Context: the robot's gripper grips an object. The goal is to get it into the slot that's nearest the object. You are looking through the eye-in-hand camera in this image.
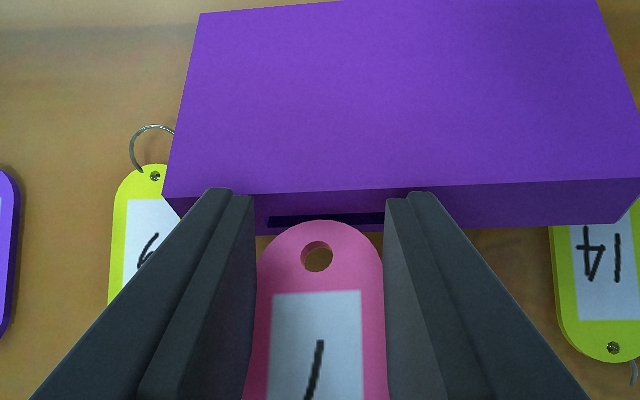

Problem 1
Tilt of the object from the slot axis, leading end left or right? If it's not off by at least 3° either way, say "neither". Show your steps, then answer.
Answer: Leading end at (319, 223)
20 mm back along its center line: (316, 345)
If it were straight, that would be at (315, 344)
The difference has a component of 1.3 px right
At about 6.76 px/mm, that's 1.3 / 6.76 = 0.2 mm
Its back end leans asin(0.2 / 20) = 1° that way, so its leading end points left
Answer: neither

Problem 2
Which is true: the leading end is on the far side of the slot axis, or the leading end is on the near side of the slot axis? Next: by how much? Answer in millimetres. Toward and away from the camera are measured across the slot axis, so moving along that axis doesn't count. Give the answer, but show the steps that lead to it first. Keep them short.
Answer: Leading end at (319, 223), slot at (329, 220)
Gap along the axis ≈ 1.6 mm
Pushed straight in, it lands at (319, 214)
Its miss has a component of 5.0 px to the near side
Scale that way ≈ 2.73 px/mm
Offset = 5.0 / 2.73 = 1.8 mm
Answer: near side, 1.8 mm

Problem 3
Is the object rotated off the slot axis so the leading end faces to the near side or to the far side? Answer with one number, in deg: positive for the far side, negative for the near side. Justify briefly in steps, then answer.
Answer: Leading end at (319, 223)
20 mm back along its center line: (316, 345)
If it were straight, that would be at (315, 344)
The difference has a component of 1.0 px to the far side
At about 1.64 px/mm, that's 1.0 / 1.64 = 0.6 mm
Its back end leans asin(0.6 / 20) = 2° that way, so its leading end points to the near side
Answer: -2

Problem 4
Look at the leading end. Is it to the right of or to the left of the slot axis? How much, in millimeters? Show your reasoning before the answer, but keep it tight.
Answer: Leading end at (319, 223), slot at (329, 220)
Gap along the axis ≈ 1.6 mm
Pushed straight in, it lands at (319, 214)
Its miss has a component of 9.9 px left
Scale that way ≈ 5.86 px/mm
Offset = 9.9 / 5.86 = 1.7 mm
Answer: left, 1.7 mm

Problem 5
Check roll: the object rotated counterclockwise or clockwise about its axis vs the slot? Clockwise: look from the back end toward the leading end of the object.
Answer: counterclockwise

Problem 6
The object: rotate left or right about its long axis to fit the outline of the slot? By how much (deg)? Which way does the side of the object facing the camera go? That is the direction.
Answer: right, 5°

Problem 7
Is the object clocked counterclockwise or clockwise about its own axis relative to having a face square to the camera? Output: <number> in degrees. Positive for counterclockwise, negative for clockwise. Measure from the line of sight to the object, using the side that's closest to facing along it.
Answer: 13
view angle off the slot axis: 63°
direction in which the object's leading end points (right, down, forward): [0.02, -0.88, 0.47]
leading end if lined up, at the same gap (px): (329, 228)
